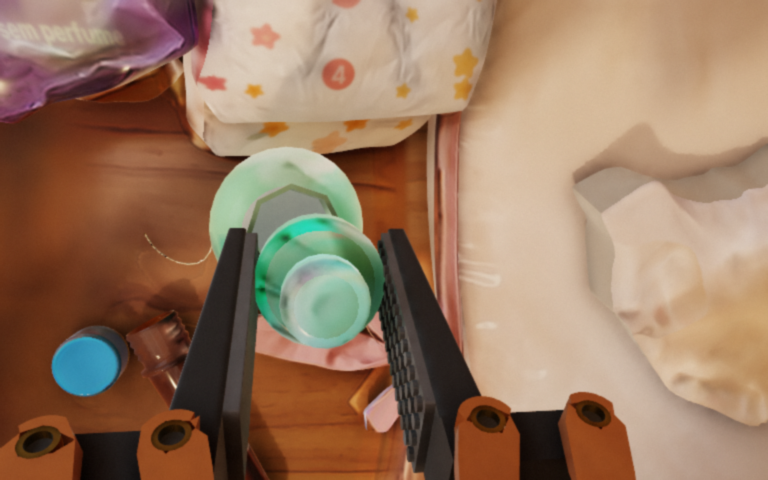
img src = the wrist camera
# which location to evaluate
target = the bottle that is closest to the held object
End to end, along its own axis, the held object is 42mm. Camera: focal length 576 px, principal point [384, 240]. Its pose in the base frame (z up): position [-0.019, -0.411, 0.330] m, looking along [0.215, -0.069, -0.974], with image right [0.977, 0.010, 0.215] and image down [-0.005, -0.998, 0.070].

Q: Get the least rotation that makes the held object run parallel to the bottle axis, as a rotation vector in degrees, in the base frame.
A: [-3, 3, 0]
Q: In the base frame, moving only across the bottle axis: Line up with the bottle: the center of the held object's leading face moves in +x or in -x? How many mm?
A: 5.9 mm -x
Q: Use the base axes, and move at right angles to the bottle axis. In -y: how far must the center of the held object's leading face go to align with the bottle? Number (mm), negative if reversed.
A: -11.1
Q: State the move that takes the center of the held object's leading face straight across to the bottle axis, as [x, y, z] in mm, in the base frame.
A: [-5.9, 11.1, 0.0]
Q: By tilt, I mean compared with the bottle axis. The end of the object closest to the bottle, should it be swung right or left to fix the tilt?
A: It should be swung left.
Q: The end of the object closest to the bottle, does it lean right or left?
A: It leans right.
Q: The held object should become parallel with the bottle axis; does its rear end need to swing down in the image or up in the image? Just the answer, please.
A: Up
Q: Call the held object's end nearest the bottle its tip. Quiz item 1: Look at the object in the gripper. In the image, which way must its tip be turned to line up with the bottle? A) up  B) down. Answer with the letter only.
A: B
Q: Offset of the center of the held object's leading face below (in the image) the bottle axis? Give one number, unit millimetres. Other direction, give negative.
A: 11.2
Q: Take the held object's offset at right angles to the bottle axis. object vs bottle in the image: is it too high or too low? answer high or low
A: low
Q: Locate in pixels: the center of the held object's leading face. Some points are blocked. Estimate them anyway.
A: [317, 272]
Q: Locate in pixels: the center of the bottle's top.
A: [295, 232]
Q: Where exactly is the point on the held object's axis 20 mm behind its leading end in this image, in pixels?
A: [321, 286]
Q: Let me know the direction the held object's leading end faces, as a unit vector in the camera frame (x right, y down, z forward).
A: [-0.16, -0.12, 0.98]
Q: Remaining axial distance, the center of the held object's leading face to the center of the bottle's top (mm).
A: Unclear when looking along the axis: about 0 to 11 mm. A look from the side would settle it.
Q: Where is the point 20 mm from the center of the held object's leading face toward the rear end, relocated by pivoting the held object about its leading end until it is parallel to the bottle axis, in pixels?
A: [326, 282]
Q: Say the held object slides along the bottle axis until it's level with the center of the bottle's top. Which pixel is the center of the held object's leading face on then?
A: [315, 270]
